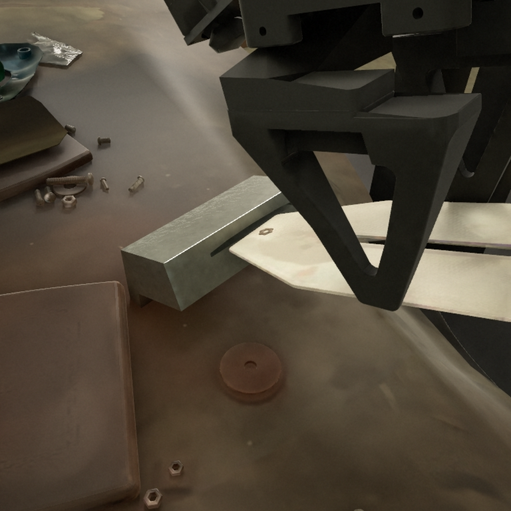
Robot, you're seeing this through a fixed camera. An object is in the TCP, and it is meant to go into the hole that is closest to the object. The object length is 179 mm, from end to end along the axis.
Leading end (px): (251, 232)
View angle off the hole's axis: 44°
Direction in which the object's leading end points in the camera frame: [-0.74, -0.06, 0.67]
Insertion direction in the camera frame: [-0.68, -0.16, 0.71]
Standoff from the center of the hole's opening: 5 mm
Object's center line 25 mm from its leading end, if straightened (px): (287, 239)
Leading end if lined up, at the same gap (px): (260, 227)
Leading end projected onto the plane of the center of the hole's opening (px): (245, 231)

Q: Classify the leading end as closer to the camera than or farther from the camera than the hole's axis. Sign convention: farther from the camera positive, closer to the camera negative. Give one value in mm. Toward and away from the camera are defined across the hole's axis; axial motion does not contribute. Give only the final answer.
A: -5

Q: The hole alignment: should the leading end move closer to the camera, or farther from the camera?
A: Farther

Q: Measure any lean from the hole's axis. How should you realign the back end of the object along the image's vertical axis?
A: Tilt it down

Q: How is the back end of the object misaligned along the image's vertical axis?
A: Tilted up

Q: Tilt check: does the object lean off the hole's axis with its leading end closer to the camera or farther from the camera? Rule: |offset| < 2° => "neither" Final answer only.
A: Closer

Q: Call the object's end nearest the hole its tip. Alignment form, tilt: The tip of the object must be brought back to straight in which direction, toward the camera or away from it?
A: The tip must be brought back 4° away from the camera.
